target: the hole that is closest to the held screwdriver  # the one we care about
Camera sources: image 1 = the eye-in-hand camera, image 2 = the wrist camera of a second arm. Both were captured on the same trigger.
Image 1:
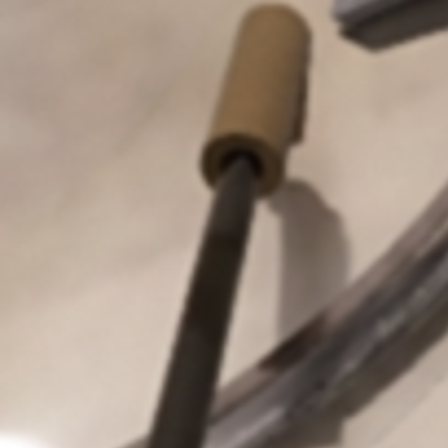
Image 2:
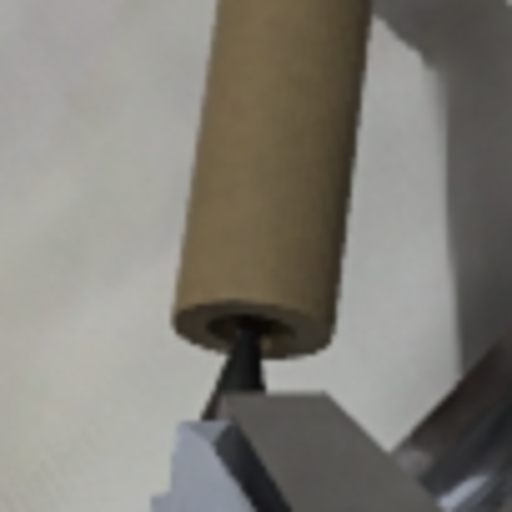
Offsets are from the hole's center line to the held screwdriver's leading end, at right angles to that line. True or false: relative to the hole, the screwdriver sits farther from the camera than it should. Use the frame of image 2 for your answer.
False
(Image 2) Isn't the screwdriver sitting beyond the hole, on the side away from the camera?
No
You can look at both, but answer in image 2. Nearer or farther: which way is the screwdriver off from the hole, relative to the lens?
Nearer
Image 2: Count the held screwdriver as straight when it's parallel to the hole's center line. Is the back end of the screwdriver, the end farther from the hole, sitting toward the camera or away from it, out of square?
Toward the camera
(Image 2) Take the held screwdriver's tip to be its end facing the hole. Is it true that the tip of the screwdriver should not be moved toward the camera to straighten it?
No
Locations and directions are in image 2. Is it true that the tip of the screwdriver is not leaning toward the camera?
Yes
